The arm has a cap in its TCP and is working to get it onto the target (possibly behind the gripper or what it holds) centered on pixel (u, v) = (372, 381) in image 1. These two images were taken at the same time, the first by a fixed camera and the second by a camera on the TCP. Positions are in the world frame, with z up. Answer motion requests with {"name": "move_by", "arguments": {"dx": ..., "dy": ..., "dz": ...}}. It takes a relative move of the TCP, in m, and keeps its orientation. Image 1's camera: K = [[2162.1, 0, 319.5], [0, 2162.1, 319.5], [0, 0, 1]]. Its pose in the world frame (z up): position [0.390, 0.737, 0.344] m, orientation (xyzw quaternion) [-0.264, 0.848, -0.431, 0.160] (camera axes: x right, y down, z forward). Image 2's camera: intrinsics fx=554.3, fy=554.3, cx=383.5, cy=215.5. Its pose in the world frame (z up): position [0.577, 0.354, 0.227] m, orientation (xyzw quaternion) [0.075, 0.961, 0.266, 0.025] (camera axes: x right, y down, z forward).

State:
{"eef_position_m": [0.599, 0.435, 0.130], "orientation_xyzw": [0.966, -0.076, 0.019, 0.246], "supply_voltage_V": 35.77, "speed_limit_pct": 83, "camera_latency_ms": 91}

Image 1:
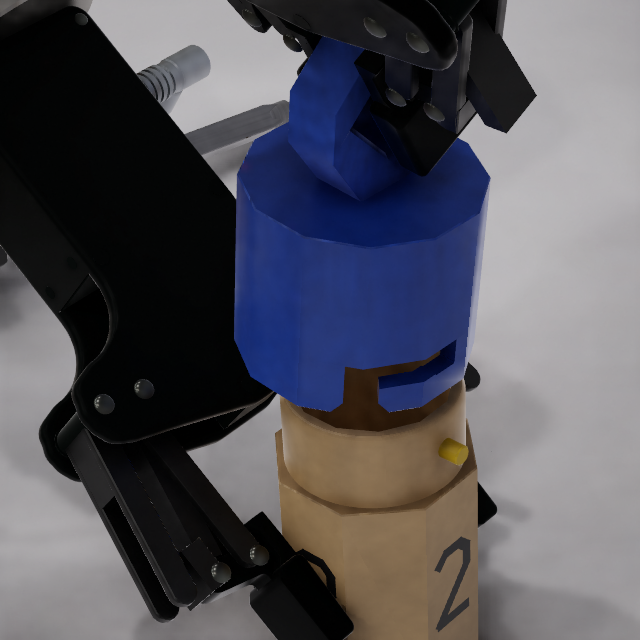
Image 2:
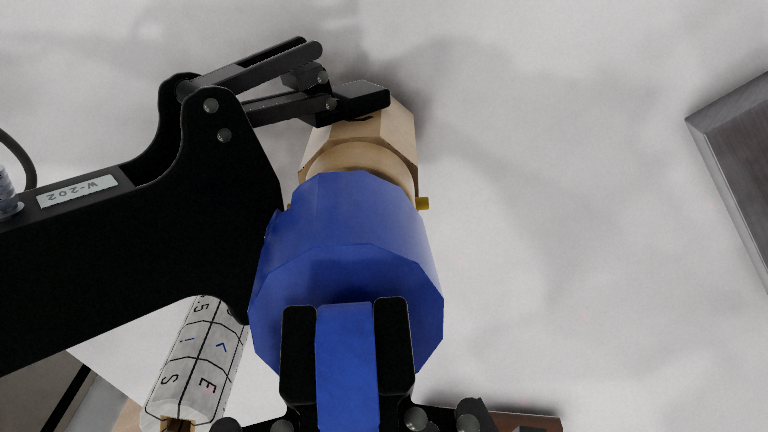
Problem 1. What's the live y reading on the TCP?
0.435 m
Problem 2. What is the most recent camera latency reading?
91 ms
